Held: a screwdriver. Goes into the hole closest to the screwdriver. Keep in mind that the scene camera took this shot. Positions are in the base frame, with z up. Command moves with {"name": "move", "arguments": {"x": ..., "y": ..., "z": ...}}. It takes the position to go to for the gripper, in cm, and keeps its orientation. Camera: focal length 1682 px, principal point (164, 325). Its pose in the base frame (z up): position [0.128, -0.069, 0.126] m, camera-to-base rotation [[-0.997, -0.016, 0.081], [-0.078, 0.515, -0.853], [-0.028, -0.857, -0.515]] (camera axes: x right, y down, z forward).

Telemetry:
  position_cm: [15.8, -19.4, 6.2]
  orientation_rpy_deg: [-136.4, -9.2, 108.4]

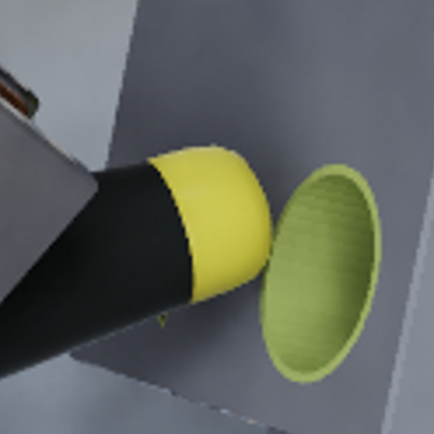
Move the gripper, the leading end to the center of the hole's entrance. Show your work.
Now at [15.8, -19.4, 6.2]
Move by [-0.6, 1.0, -0.2]
x: 15.8 - 0.6 = 15.2
y: -19.4 + 1.0 = -18.4
z: 6.2 - 0.2 = 6.0
Answer: {"name": "move", "arguments": {"x": 15.2, "y": -18.4, "z": 6.0}}
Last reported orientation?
[-136.4, -9.2, 108.4]
